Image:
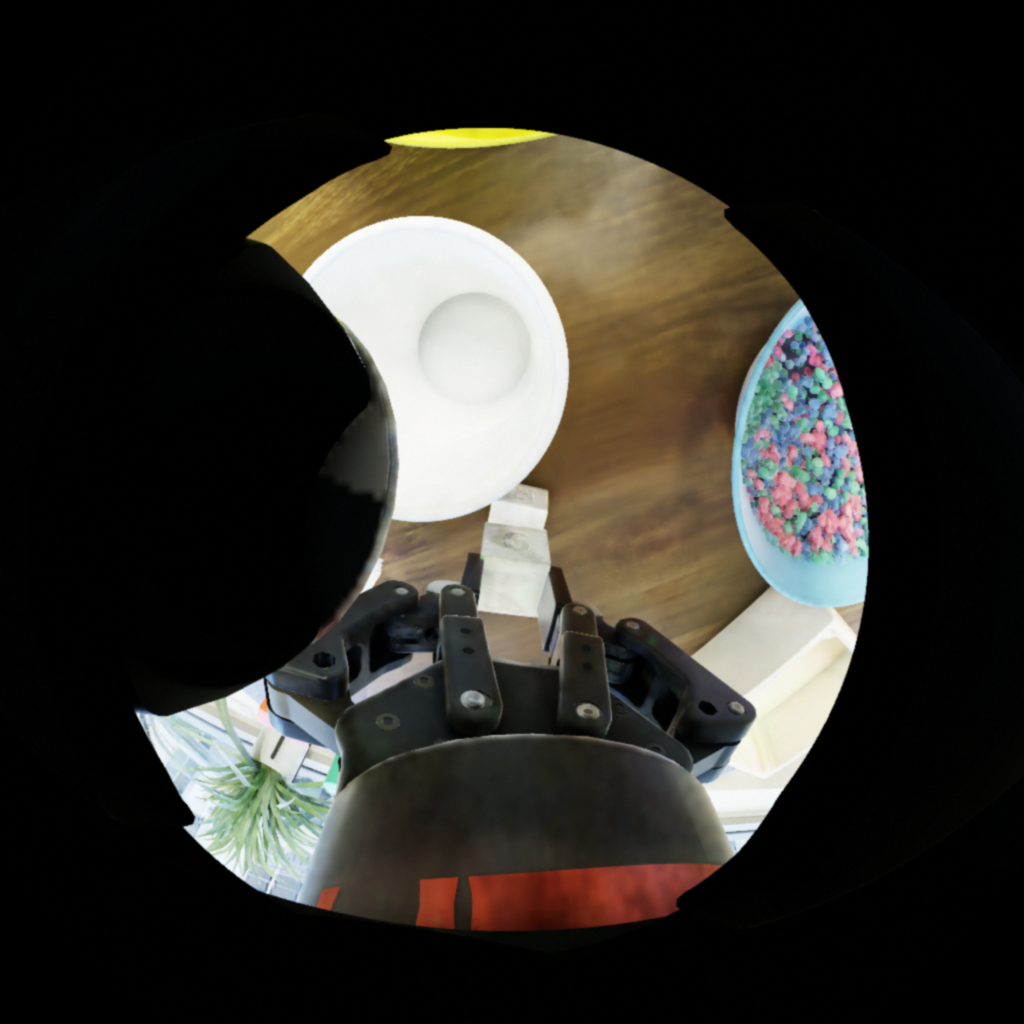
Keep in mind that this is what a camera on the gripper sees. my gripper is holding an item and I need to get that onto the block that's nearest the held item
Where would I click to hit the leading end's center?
[511, 551]

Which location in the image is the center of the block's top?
[514, 529]

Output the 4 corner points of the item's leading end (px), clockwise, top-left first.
[484, 520], [547, 528], [536, 579], [478, 572]

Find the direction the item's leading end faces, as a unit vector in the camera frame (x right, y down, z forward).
[0.02, -0.43, 0.90]

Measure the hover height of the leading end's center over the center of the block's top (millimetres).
18 mm

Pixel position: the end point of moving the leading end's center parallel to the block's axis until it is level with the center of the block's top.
[514, 534]

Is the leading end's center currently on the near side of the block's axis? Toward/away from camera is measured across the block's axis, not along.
no

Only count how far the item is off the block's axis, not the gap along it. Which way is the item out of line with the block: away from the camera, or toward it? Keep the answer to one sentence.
It is out of line away from the camera.

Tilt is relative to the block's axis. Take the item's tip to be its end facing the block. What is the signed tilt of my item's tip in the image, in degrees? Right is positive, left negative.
-4°

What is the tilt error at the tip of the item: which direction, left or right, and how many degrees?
Left, 4°

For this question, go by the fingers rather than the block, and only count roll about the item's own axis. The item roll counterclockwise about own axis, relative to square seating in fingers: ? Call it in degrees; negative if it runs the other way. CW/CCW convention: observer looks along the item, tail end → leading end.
3

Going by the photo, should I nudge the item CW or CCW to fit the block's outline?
Nudge it 3° CW.

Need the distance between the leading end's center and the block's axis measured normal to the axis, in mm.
3 mm
